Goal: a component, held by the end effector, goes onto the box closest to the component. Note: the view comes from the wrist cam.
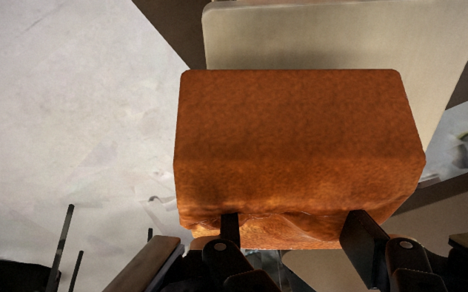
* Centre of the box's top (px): (326, 120)
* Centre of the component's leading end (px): (275, 129)
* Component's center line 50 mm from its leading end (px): (282, 209)
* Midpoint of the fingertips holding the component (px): (287, 217)
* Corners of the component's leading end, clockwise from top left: (182, 65), (397, 66), (333, 168), (197, 169)
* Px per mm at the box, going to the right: 1.6
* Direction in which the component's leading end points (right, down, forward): [-0.01, -0.87, 0.49]
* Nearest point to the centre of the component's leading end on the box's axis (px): (332, 138)
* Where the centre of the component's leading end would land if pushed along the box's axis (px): (272, 111)

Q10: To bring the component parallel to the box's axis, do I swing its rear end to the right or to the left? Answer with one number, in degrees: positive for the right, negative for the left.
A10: 4

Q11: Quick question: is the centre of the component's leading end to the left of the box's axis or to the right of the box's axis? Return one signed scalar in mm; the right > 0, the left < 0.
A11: -31.3

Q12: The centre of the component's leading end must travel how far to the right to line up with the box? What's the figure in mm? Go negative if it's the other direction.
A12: 31.3

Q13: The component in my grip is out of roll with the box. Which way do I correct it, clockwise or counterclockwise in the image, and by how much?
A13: Counterclockwise, by 4°.

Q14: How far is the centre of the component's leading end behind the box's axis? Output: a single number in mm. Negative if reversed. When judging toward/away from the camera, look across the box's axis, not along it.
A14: -18.1

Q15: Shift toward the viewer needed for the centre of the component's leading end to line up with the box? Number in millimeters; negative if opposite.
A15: -18.1

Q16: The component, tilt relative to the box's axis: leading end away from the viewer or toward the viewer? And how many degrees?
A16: Toward, 16°

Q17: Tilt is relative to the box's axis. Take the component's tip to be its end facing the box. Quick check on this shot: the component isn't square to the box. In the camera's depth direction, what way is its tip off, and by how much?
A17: Toward the camera, 16°

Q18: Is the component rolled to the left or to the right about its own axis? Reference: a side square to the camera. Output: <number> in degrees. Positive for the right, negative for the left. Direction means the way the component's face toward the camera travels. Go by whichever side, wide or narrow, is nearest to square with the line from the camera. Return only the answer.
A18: 10
